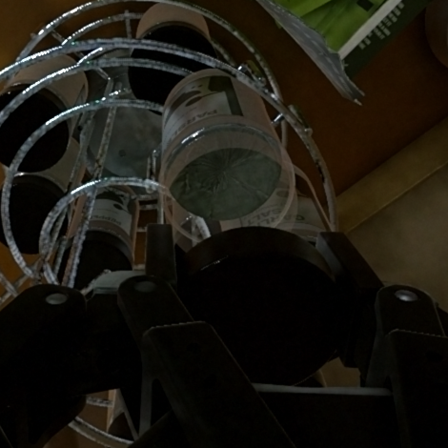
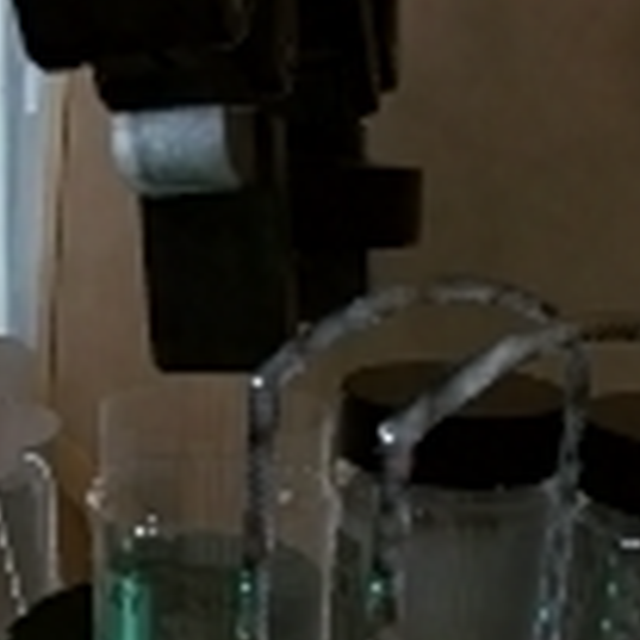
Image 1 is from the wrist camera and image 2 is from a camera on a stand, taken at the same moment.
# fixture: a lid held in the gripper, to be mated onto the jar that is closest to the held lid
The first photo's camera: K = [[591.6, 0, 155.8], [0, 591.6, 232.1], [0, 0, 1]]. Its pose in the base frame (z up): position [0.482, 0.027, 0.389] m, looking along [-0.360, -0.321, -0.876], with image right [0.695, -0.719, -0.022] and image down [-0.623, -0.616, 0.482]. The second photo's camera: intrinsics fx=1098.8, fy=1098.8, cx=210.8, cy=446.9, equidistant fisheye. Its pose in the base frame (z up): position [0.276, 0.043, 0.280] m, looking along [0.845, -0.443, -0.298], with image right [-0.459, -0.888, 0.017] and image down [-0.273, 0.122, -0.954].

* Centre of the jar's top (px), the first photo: [226, 190]
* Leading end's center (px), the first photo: [249, 299]
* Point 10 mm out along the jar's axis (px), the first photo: [229, 203]
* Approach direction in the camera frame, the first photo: [0.02, -0.48, 0.88]
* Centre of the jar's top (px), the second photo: [214, 486]
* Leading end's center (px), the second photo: [287, 233]
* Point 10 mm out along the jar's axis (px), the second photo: [215, 431]
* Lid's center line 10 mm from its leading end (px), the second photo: [290, 173]
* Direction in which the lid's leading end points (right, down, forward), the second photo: [-0.03, 0.95, 0.30]
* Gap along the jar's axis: 45 mm
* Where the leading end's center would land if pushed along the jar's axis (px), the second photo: [278, 488]
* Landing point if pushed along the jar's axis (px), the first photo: [233, 220]

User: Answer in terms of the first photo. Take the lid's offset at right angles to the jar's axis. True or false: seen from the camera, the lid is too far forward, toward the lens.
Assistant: False

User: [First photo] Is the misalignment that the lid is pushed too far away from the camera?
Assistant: Yes

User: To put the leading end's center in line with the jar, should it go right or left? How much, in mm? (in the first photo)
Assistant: 0 mm

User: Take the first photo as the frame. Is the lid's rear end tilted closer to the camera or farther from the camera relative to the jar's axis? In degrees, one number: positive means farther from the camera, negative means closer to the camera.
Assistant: 1
